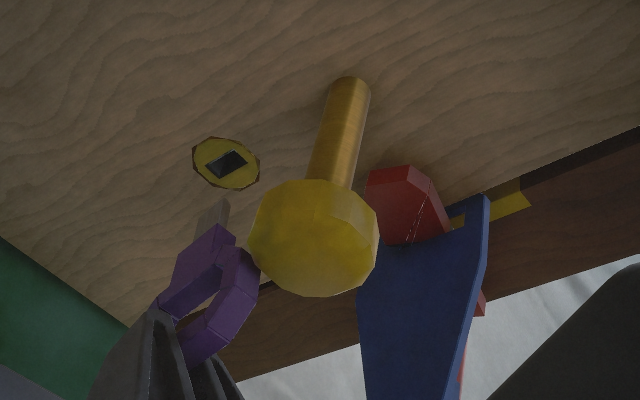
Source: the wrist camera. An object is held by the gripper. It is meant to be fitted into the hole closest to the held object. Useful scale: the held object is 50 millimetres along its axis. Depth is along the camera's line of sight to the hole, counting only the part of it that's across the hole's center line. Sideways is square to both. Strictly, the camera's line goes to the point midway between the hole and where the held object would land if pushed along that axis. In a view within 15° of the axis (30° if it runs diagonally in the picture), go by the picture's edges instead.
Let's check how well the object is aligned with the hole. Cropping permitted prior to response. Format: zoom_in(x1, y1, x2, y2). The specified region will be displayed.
zoom_in(80, 50, 360, 330)
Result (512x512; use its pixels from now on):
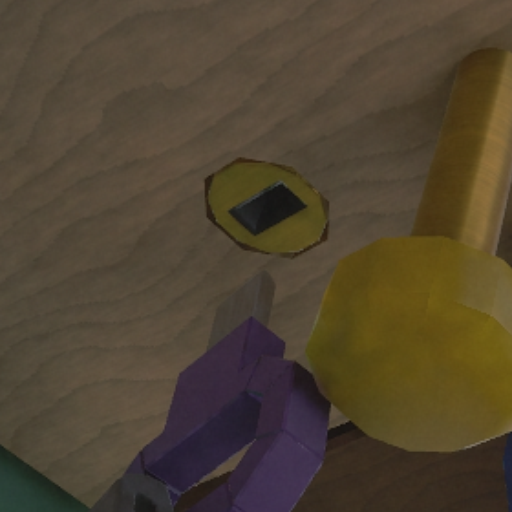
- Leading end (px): (248, 285)
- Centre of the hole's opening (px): (266, 208)
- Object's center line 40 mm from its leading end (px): (199, 501)
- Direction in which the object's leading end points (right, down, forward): [0.02, -0.59, 0.81]
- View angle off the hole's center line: 46 deg
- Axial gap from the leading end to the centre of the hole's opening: 21.2 mm
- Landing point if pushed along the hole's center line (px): (290, 183)
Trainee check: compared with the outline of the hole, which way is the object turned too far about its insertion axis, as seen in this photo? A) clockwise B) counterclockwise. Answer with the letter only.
B
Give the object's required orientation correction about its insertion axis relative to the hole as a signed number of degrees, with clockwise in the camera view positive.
6°
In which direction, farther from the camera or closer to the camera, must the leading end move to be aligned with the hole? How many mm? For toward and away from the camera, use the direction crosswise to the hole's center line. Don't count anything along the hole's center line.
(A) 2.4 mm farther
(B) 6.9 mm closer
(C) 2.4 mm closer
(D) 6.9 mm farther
D
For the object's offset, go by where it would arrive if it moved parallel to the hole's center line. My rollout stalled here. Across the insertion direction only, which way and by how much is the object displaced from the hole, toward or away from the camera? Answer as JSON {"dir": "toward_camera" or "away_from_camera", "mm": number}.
{"dir": "toward_camera", "mm": 6.9}
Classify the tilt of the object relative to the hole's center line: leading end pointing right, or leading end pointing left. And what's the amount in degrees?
Left, 6 deg
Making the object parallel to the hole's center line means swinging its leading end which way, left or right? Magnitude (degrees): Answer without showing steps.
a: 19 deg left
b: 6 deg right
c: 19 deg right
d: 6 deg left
b
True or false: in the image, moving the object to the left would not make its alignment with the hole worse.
True
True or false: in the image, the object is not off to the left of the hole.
True
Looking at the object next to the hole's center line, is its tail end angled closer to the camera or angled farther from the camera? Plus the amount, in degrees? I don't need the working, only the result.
Closer, 13 deg
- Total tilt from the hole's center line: 14 deg
